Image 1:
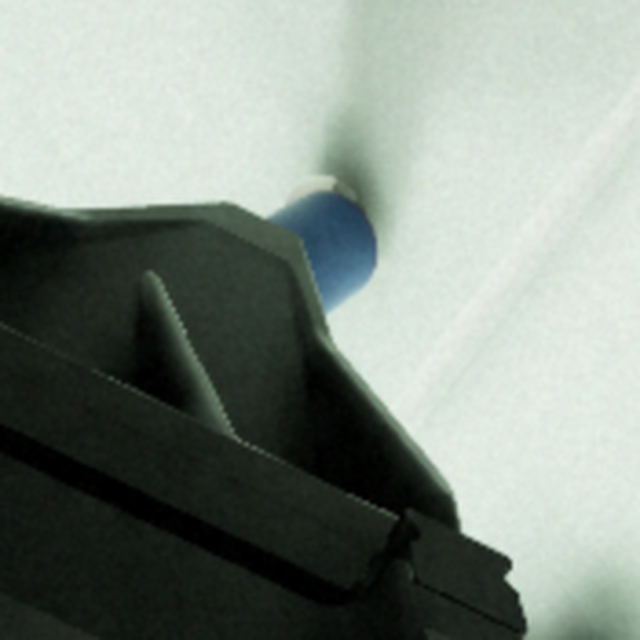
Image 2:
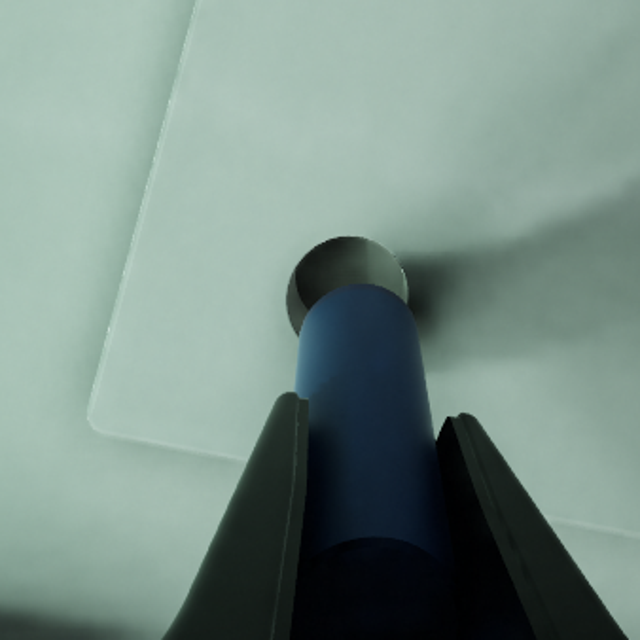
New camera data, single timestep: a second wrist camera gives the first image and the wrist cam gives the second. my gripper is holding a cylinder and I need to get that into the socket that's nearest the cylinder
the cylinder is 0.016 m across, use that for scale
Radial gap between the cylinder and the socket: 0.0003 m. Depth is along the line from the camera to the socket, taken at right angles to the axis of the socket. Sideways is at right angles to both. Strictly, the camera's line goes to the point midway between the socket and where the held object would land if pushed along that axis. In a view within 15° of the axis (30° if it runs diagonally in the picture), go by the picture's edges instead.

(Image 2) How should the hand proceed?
Tilt the cylinder's tail end 2 degrees to the left and 10 degrees toward the viewer, pivoting on its leading end. Shift the cylinder 2 mm to the left and 4 mm toward the viewer. Then guide it straight in.
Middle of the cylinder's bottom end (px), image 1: [330, 243]
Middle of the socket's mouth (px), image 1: [325, 231]
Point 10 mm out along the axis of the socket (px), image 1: [288, 243]
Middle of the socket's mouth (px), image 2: [347, 297]
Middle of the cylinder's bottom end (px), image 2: [358, 339]
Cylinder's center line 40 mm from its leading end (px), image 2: [365, 550]
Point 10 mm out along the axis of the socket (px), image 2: [345, 318]
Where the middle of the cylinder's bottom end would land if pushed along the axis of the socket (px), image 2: [359, 327]
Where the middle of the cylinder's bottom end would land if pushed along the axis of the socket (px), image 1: [349, 236]
